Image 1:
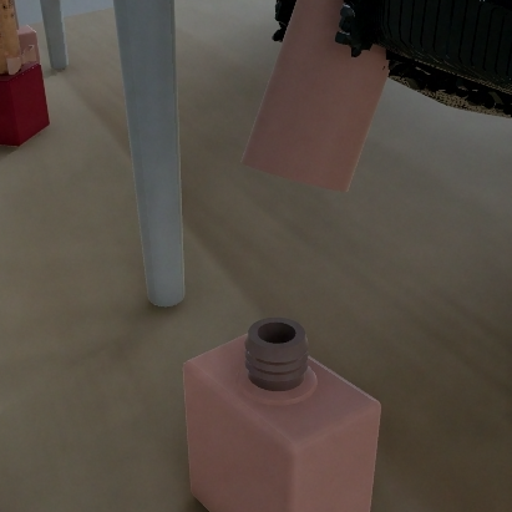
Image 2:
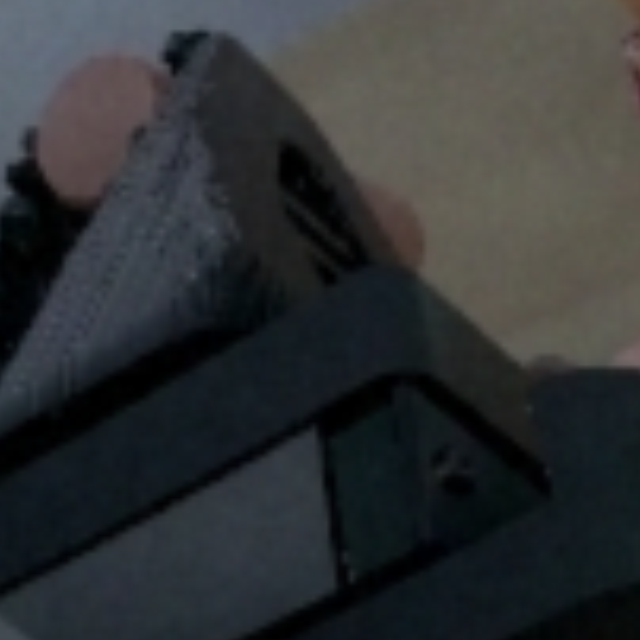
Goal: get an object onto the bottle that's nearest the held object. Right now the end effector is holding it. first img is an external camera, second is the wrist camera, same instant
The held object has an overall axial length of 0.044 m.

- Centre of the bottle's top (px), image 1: x=276, y=332
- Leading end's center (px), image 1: x=293, y=176
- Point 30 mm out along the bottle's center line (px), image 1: x=278, y=181
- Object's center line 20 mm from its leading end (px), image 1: x=337, y=49
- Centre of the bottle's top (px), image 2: x=534, y=388
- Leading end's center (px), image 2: x=355, y=258
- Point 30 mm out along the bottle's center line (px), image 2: x=363, y=244
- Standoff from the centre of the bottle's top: 30.5 mm
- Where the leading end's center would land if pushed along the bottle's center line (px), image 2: x=530, y=405
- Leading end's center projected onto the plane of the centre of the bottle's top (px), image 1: x=289, y=330
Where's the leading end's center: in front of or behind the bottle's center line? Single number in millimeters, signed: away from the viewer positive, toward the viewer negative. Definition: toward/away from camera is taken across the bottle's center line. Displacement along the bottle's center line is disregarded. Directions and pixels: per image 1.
+0.9
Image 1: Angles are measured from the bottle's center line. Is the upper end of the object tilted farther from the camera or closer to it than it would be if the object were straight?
farther
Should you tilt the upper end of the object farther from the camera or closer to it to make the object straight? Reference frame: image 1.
closer
